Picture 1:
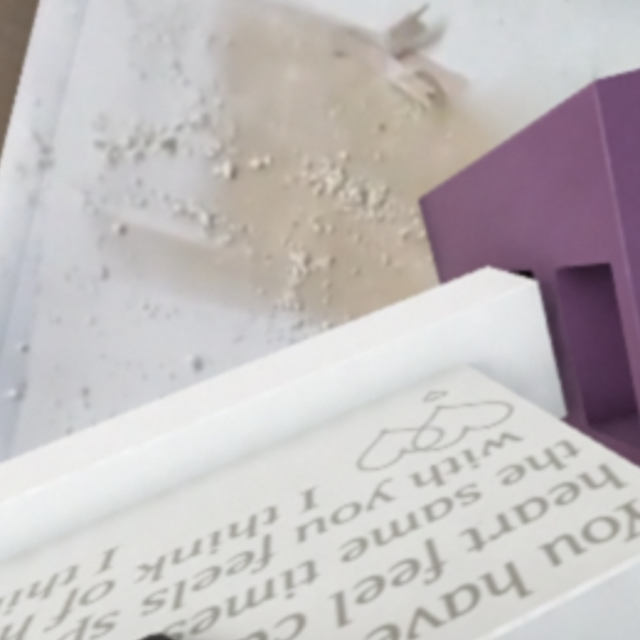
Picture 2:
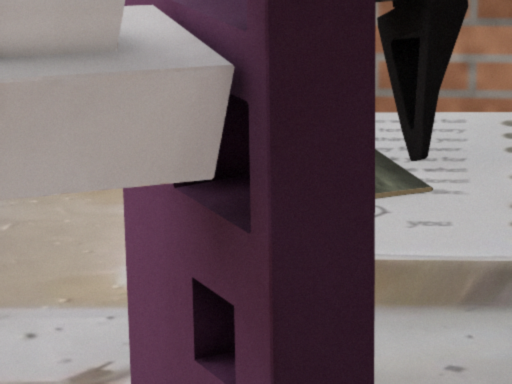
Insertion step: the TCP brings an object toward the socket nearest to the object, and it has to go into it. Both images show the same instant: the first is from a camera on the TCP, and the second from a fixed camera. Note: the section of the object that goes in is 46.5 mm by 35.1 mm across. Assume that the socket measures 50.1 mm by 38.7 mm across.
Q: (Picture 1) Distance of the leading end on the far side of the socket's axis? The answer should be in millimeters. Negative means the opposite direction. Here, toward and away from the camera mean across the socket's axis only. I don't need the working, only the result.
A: -17.3
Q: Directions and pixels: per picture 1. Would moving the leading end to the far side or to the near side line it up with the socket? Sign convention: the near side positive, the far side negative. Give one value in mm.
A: -17.3
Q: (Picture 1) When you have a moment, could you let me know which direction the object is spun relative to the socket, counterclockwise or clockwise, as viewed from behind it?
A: Clockwise
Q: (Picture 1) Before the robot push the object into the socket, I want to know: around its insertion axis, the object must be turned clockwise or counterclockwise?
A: Counterclockwise
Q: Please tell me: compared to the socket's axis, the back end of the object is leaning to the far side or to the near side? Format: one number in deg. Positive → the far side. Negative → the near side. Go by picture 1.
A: -5
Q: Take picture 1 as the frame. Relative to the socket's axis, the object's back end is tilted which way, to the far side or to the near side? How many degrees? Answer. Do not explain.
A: near side, 5 degrees
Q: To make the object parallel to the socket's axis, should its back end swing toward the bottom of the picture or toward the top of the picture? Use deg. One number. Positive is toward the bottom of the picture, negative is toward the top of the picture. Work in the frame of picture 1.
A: -6
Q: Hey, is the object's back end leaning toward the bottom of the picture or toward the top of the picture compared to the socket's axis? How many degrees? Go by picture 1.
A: down, 6 degrees
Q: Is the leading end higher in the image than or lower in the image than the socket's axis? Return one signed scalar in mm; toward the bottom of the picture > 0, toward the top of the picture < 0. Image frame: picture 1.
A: -0.9
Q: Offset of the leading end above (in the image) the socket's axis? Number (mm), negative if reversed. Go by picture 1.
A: +0.9
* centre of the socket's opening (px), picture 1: x=530, y=342
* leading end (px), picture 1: x=528, y=339
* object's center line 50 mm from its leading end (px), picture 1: x=392, y=398
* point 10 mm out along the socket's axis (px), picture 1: x=504, y=350
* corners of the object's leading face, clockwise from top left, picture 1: x=488, y=265, x=538, y=279, x=568, y=416, x=520, y=388
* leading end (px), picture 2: x=183, y=90
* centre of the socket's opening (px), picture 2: x=209, y=146
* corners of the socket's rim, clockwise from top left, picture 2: x=169, y=63, x=248, y=102, x=250, y=234, x=173, y=187
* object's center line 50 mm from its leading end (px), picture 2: x=27, y=101
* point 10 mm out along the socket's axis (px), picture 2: x=178, y=152
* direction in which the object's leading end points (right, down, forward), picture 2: [0.83, -0.09, 0.55]
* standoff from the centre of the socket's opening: 5.8 mm
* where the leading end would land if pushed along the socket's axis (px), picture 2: x=202, y=87
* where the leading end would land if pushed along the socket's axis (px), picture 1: x=544, y=335
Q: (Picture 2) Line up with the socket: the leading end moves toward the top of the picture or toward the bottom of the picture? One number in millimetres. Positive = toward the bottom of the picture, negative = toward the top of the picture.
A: +17.2
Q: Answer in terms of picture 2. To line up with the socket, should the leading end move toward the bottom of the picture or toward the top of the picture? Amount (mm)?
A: down, 17.2 mm
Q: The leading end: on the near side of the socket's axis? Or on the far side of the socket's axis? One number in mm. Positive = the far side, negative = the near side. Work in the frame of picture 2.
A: -1.8
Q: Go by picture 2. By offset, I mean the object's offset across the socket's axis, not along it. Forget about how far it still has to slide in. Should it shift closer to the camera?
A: No
